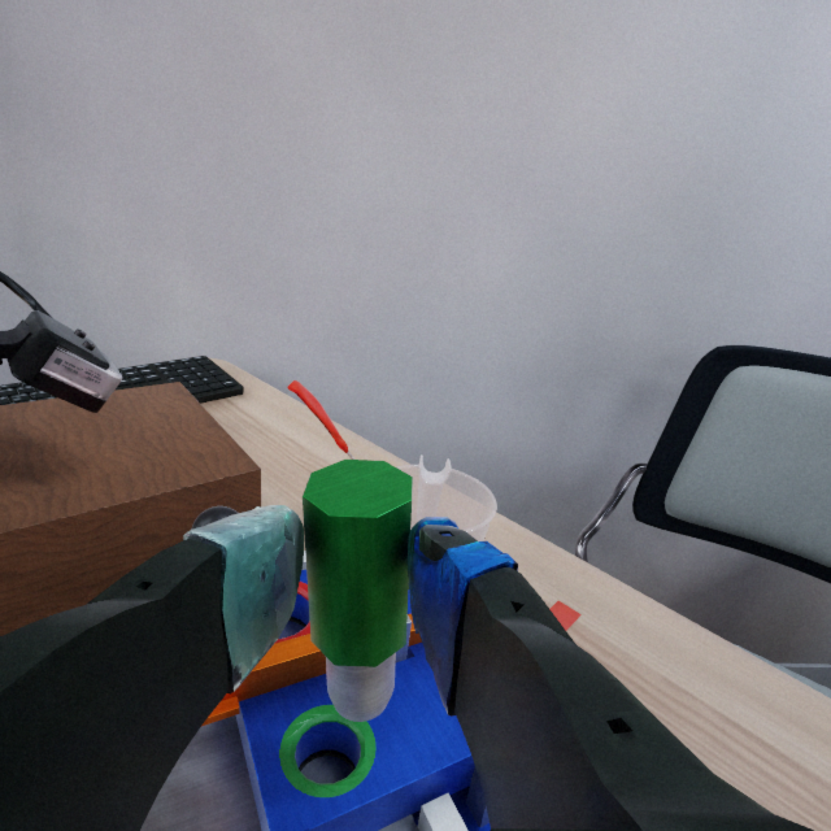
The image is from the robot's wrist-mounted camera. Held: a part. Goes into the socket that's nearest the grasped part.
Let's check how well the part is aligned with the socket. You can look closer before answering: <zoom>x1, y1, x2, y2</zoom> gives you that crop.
<zoom>100, 411, 520, 831</zoom>
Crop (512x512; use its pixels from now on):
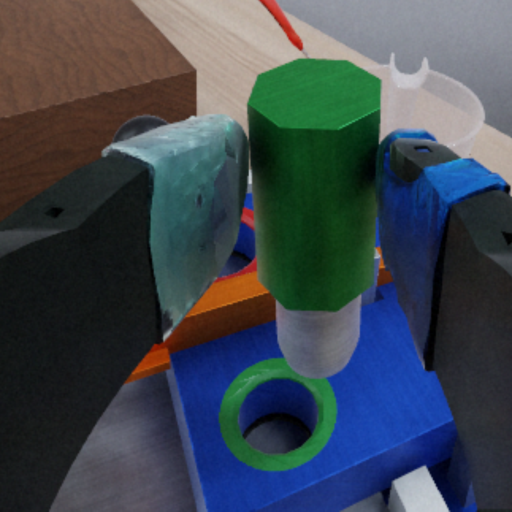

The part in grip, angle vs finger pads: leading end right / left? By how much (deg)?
right, 1 degree

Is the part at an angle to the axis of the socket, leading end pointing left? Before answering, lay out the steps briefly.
Leading end at (318, 347)
50 mm back along its center line: (317, 154)
If it were straight, that would be at (338, 154)
The difference has a component of 21.4 px left
At about 5.6 px/mm, that's 21.4 / 5.6 = 3.8 mm
Its back end leans asin(3.8 / 50) = 4° that way, so its leading end points right
Final answer: no

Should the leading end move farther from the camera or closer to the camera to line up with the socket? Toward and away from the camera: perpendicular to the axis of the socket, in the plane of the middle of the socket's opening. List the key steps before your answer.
Leading end at (318, 347), socket at (279, 410)
Gap along the axis ≈ 27.3 mm
Pushed straight in, it lands at (310, 431)
Its miss has a component of 20.0 px closer to the camera
Scale that way ≈ 4.31 px/mm
Offset = 20.0 / 4.31 = 4.6 mm
Final answer: farther

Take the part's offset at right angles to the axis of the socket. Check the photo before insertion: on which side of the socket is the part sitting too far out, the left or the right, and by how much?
The right, 7.6 mm

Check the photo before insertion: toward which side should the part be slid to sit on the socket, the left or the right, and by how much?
The left, 7.6 mm
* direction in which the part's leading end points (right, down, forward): [-0.04, 0.91, 0.42]
